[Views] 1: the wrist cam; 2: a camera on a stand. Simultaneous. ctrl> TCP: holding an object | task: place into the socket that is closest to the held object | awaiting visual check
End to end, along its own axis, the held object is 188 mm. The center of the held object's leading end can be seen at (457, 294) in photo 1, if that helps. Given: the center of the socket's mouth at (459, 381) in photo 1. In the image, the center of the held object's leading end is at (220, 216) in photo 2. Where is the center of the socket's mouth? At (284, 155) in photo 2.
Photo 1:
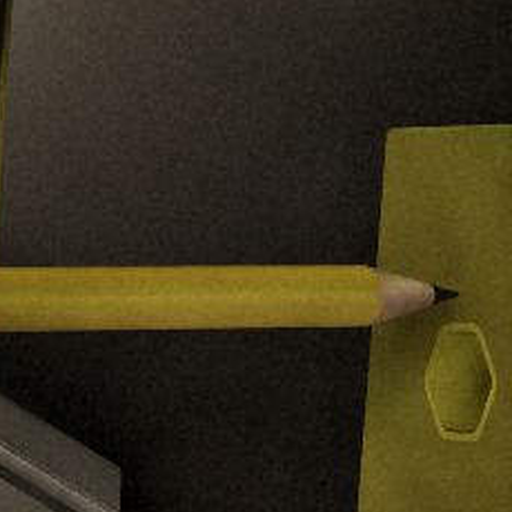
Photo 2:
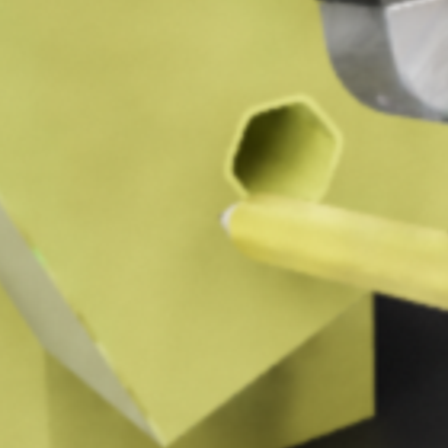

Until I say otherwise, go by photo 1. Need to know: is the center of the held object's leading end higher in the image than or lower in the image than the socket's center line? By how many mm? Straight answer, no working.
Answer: higher, 9.6 mm
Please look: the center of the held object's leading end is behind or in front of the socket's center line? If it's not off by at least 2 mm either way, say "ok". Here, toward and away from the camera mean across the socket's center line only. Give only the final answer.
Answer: ok
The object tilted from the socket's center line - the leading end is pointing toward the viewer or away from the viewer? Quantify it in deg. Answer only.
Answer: away, 10°
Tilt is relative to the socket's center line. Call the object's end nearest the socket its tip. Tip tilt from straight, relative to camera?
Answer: 10° away from the camera.
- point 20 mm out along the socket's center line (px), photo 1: (282, 368)
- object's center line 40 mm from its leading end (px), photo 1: (131, 298)
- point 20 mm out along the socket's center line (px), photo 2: (356, 202)
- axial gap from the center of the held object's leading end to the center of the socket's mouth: 0.3 mm
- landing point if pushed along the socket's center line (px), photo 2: (219, 216)
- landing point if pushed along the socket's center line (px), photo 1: (459, 294)
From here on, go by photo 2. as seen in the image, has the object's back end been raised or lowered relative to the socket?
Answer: it's been raised.
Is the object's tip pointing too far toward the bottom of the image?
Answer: Yes
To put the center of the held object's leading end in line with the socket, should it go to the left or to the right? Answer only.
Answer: right
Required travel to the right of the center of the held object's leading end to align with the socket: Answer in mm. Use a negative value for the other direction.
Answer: +7.6
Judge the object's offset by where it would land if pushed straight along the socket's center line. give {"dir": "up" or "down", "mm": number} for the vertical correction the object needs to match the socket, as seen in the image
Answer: {"dir": "up", "mm": 5.9}
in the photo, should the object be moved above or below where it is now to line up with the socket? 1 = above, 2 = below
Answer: 1
